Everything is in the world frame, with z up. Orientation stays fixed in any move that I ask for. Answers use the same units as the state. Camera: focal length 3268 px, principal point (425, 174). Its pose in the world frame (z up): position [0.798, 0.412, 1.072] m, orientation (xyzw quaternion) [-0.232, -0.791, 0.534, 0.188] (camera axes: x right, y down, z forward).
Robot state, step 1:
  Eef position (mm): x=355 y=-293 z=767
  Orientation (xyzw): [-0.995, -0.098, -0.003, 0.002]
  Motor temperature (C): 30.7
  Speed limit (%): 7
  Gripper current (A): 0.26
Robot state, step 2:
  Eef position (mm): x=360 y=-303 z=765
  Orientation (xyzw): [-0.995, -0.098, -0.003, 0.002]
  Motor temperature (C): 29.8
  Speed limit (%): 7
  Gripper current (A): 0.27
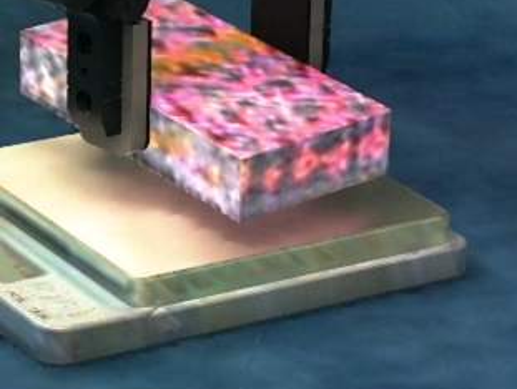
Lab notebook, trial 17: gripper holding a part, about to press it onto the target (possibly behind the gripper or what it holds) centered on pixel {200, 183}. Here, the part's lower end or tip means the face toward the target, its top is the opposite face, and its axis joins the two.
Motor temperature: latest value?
29.8 C
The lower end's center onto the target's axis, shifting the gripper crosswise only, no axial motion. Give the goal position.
x=362 y=-299 z=765
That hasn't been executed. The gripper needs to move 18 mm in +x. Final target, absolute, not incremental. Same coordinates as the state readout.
x=378 y=-303 z=765
